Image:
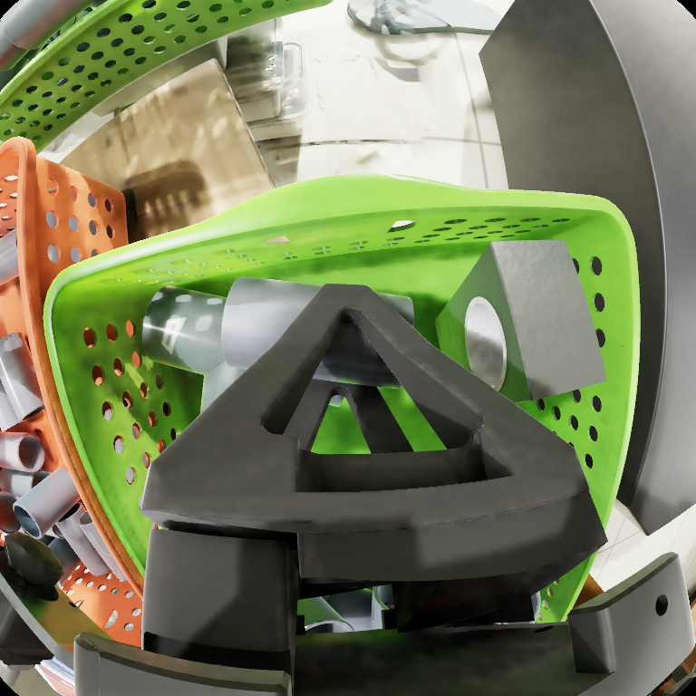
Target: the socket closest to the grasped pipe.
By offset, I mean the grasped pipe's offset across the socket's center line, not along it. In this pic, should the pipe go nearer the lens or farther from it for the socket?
Farther
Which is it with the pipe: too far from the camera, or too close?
Too close to the camera, 5.3 mm.
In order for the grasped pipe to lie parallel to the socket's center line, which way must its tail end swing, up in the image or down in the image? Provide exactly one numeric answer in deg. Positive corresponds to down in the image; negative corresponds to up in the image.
15
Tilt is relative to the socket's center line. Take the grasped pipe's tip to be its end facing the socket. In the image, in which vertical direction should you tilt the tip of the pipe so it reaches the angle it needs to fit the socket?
Up
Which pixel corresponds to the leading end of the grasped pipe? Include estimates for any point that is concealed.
(402, 342)
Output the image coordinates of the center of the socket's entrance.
(483, 346)
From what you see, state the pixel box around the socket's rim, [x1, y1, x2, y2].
[466, 303, 503, 388]
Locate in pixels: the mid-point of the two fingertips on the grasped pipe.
(341, 325)
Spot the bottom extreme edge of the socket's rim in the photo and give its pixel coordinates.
(488, 388)
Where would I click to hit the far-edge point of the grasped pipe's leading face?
(394, 344)
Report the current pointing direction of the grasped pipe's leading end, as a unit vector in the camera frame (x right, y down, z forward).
[0.99, 0.13, 0.03]
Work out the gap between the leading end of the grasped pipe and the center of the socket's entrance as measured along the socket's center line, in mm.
30.9
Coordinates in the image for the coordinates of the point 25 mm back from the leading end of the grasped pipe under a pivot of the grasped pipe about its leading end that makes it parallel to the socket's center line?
(327, 353)
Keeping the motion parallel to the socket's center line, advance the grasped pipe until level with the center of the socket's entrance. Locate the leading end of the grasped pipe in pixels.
(486, 330)
